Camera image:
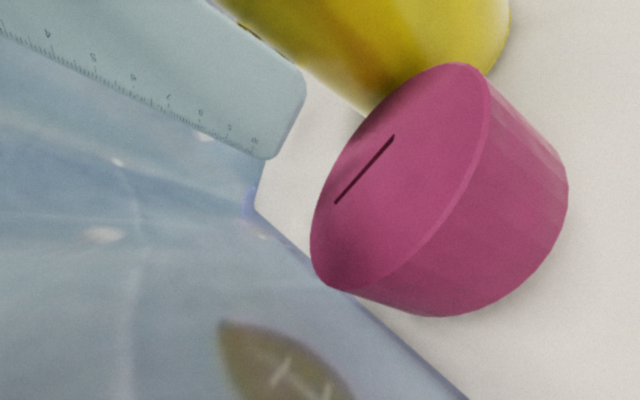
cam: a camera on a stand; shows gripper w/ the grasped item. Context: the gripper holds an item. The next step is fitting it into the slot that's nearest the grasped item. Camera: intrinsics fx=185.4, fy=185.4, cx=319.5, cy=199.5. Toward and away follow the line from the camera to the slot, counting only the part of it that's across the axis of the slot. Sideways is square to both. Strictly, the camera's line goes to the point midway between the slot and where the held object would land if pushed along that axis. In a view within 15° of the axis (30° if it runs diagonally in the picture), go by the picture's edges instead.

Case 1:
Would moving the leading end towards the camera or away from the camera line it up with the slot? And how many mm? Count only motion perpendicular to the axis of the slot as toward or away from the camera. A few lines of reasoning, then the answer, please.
Leading end at (290,130), slot at (359,175)
Gap along the axis ≈ 33.1 mm
Pushed straight in, it lands at (359,170)
Its miss has a component of 2.5 px away from the camera
Scale that way ≈ 0.94 px/mm
Offset = 2.5 / 0.94 = 2.7 mm
Answer: Towards, 2.7 mm
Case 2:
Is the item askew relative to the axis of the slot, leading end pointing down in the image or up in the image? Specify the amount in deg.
0°
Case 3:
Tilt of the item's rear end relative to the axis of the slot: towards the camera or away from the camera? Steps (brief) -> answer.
If it were straight, the item would be seen about 90° from end-on
It's seen about 87° from end-on
Its rear end leans 90 - 87 = 3° towards the camera, so its leading end points away from the camera
Answer: Towards
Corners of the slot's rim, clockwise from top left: (393,133), (396,138), (333,207), (333,201)
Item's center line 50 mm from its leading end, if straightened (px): (140,43)
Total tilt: 3°
